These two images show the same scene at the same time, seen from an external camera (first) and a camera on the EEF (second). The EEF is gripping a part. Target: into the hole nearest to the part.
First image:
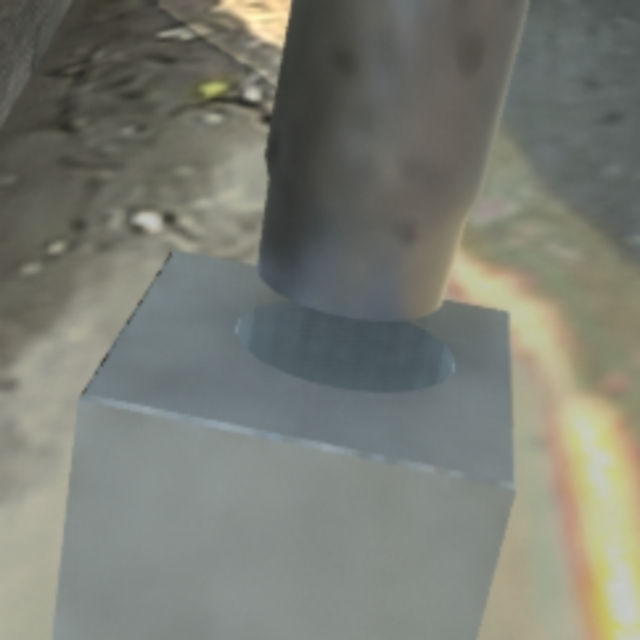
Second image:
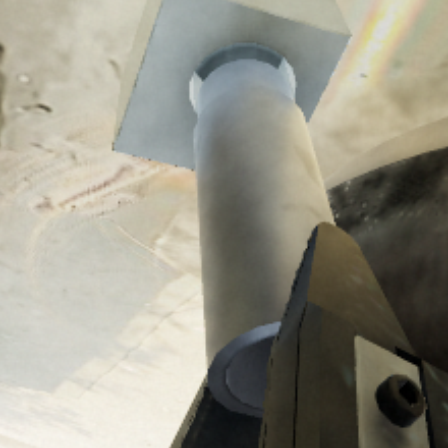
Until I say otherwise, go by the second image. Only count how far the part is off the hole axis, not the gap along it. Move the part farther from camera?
Yes
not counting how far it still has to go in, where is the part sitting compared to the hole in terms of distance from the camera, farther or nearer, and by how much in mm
nearer, 2.1 mm
